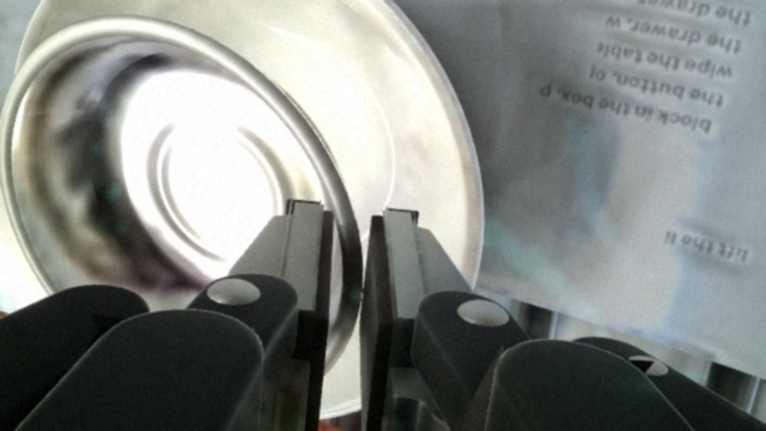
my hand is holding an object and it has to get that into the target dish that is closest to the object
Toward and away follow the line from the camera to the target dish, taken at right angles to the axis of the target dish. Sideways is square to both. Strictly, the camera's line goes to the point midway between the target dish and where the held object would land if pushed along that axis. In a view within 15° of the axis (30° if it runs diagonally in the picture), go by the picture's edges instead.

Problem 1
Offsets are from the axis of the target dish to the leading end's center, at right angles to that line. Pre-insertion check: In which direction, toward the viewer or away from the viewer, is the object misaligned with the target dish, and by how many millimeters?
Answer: Toward the viewer, 12.1 mm
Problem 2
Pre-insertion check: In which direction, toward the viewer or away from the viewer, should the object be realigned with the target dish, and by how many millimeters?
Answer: Away from the viewer, 12.1 mm
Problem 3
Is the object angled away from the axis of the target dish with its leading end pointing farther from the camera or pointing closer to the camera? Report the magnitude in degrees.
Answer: 3 degrees closer
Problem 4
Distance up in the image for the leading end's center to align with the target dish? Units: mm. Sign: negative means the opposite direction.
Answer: -0.3
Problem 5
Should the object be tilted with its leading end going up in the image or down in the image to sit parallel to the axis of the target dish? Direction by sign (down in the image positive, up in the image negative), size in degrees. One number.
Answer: 4
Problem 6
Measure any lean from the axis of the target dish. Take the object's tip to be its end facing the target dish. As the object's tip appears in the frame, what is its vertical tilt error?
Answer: Tip tilted up
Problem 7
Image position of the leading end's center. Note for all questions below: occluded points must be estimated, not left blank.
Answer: [221, 190]
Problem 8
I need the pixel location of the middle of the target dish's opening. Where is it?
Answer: [221, 192]
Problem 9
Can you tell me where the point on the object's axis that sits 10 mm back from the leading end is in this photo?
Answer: [185, 215]
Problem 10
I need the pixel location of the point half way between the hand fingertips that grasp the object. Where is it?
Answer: [346, 266]
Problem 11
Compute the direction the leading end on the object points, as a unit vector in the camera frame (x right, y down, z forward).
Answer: [0.40, -0.41, 0.82]
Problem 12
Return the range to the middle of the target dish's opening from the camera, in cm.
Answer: 16.7 cm
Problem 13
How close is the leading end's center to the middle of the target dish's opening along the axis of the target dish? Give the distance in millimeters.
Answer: 14.3 mm
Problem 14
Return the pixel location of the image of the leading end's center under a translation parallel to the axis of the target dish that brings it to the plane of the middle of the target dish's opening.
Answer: [266, 165]
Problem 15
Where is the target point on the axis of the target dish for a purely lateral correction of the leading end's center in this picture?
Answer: [174, 219]
